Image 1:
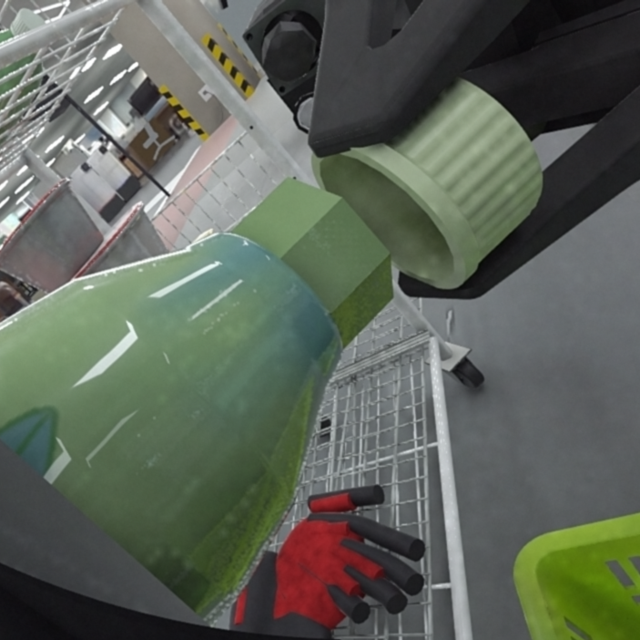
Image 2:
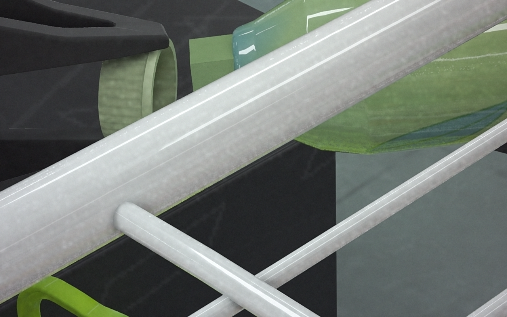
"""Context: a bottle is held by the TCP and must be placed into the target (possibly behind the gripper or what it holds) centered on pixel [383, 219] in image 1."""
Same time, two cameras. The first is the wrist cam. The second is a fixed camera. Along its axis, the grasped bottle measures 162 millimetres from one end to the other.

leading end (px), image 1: [327, 245]
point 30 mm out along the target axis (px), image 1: [254, 349]
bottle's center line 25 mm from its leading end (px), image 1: [221, 352]
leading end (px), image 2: [195, 83]
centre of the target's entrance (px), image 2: [163, 93]
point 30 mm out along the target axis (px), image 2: [265, 101]
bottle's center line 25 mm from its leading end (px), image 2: [281, 73]
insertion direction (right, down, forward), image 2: [-0.98, -0.09, 0.17]
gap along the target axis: 10 mm
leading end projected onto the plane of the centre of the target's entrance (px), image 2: [163, 80]
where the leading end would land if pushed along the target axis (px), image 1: [370, 201]
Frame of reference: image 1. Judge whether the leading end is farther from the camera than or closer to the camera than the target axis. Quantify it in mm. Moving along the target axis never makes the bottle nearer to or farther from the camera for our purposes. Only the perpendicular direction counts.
2 mm closer
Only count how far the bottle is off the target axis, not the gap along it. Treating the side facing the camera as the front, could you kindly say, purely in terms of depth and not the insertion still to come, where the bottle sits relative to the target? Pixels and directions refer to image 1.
In front of it
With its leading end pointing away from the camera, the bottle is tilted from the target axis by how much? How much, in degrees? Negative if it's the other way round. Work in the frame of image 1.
13
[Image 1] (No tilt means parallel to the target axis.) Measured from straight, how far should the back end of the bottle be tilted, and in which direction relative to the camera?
13°, away from the camera
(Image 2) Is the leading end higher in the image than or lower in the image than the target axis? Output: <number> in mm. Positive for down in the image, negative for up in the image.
-4
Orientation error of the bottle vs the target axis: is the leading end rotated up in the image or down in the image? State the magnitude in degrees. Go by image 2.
11° down
